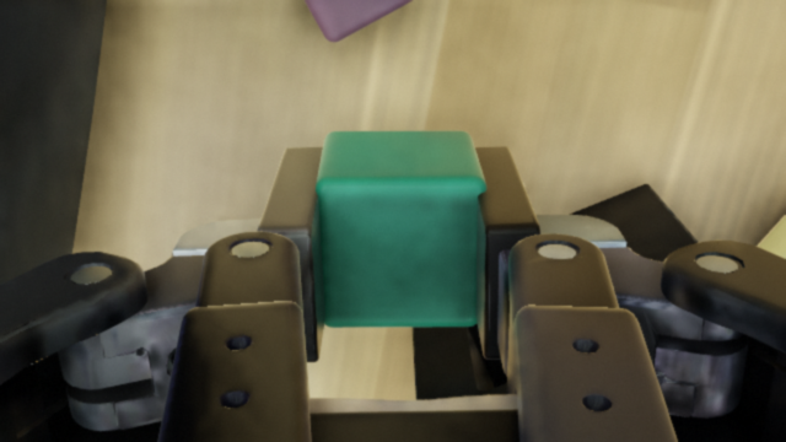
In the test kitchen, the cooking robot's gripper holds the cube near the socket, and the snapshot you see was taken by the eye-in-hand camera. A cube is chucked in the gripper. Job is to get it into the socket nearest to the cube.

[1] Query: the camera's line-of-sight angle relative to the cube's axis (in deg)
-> 61

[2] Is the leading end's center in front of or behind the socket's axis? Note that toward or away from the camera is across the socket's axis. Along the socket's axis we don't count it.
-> in front

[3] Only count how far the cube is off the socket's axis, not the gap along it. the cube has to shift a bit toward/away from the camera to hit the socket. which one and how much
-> away, 3 mm

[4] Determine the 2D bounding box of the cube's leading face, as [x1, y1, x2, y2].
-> [320, 259, 481, 332]

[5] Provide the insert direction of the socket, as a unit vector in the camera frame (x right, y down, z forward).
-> [0.40, 0.85, 0.34]

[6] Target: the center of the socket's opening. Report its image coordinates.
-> (541, 325)

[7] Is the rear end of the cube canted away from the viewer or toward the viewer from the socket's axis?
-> toward

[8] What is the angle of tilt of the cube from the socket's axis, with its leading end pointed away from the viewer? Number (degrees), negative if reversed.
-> 5

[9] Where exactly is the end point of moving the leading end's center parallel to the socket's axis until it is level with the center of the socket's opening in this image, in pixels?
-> (440, 378)

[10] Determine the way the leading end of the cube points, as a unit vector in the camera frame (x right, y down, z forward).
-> [0.00, 0.91, 0.40]

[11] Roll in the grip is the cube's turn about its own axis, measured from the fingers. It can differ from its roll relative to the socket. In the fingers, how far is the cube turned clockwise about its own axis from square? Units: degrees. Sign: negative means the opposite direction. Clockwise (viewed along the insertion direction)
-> 0

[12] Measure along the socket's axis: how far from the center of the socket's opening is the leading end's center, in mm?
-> 19 mm

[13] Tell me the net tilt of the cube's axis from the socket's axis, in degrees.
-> 24
